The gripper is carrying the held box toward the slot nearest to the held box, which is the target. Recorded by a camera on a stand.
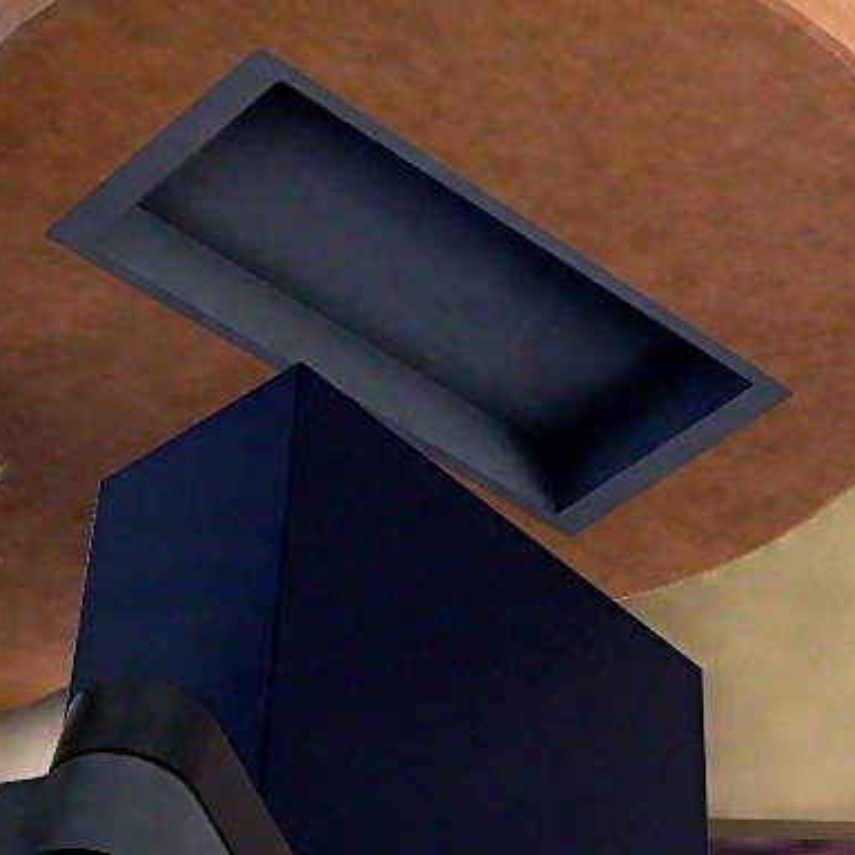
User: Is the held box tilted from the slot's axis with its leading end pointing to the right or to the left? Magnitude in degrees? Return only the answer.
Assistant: Right, 0.8°
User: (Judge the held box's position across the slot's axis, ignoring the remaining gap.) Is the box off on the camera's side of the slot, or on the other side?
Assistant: the other side
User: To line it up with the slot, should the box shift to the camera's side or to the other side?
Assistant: the camera's side
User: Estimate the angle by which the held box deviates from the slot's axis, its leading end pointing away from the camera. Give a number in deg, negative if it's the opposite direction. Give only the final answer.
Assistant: 2.2
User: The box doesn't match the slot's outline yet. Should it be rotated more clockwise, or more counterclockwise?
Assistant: It should be rotated more counterclockwise.
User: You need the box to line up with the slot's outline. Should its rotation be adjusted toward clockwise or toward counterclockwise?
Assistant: It should be adjusted toward counterclockwise.
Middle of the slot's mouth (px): x=429, y=316
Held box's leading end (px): x=411, y=578
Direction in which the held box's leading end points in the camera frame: [0.02, -0.74, 0.67]
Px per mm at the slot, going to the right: 7.9
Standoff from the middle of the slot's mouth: 27.7 mm
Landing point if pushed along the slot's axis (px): x=417, y=410
